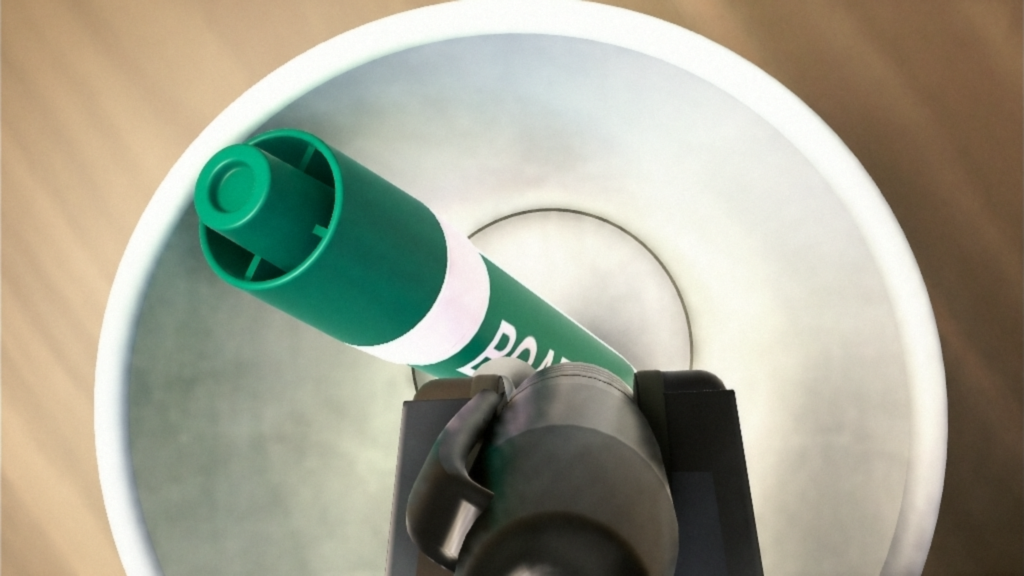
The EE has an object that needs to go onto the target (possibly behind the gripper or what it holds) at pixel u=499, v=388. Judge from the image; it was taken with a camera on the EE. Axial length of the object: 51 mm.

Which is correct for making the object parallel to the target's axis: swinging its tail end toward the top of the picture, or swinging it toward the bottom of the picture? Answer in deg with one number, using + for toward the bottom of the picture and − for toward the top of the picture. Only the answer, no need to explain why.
2
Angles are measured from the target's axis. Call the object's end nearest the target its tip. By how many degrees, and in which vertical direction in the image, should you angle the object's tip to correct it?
2° up
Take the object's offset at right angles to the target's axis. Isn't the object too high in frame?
No
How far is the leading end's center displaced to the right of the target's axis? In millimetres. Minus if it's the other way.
8.5
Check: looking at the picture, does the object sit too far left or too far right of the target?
Too far right
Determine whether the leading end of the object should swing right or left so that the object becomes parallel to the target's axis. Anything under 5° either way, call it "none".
none
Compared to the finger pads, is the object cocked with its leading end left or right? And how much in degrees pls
0°
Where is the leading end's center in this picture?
(574,435)
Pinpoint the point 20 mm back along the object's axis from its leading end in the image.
(569,475)
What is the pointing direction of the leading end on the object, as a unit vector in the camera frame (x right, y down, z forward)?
[0.08, 0.01, 1.00]
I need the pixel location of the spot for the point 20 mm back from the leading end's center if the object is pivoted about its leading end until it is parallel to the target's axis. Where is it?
(565,485)
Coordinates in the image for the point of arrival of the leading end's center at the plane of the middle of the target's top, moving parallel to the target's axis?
(580,400)
